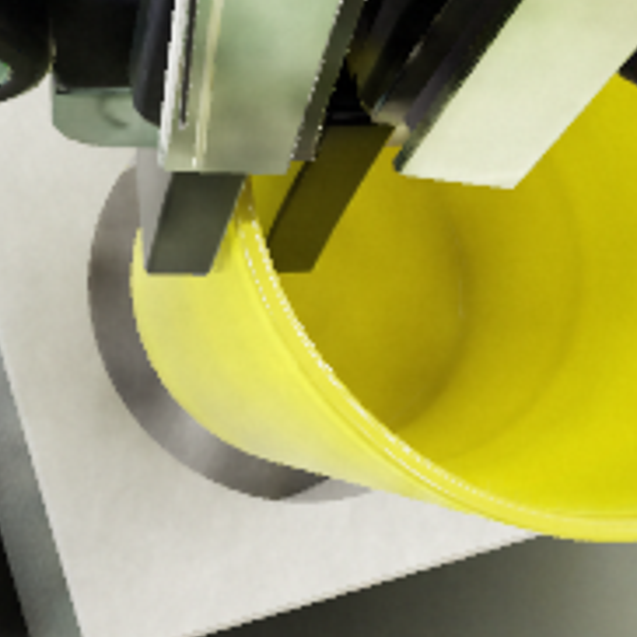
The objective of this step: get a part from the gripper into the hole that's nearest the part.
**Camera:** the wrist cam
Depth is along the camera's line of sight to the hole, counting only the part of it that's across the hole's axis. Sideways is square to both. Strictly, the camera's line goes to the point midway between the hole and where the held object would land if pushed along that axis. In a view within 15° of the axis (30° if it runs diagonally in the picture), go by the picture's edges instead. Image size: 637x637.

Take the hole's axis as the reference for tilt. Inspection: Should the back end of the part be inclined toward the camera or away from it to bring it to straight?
The back end should be inclined 3° toward the camera.
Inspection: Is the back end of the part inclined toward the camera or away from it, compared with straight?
The back end is inclined 3° away from the camera.
